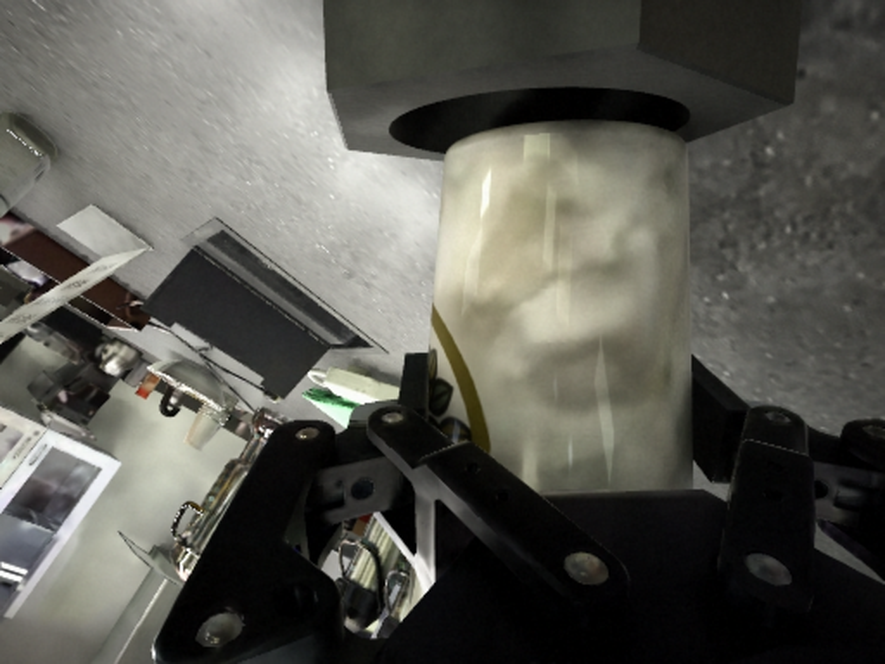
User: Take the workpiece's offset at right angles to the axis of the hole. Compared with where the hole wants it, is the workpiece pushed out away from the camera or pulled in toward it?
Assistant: Pushed out
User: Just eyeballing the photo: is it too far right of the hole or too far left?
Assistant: It's too far right.
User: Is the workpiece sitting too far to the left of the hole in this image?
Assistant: No
